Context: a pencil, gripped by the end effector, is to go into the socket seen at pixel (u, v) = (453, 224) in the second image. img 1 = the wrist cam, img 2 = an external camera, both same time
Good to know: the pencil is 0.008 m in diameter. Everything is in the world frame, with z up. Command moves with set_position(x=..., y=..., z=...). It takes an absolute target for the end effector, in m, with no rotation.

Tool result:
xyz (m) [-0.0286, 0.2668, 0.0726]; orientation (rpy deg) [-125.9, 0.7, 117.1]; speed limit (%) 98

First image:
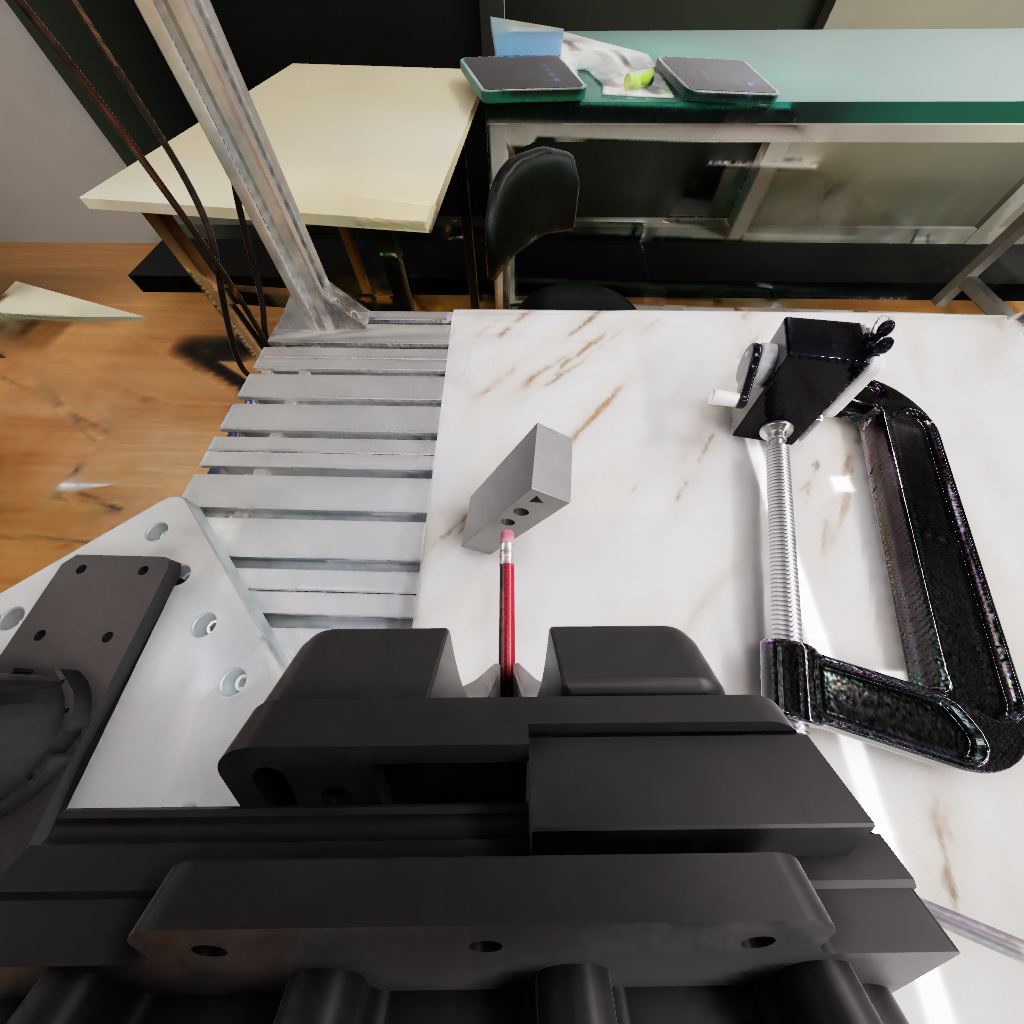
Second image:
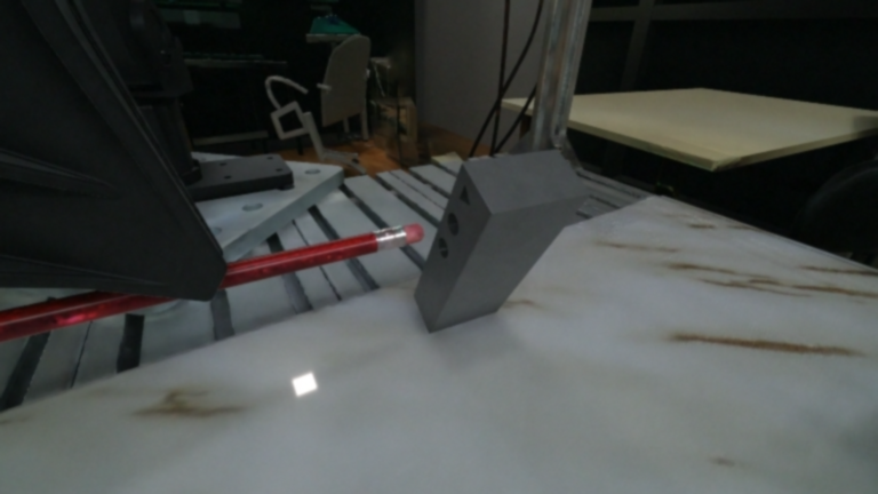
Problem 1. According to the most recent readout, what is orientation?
[-125.9, 0.7, 117.1]
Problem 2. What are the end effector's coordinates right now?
[-0.0286, 0.2668, 0.0726]
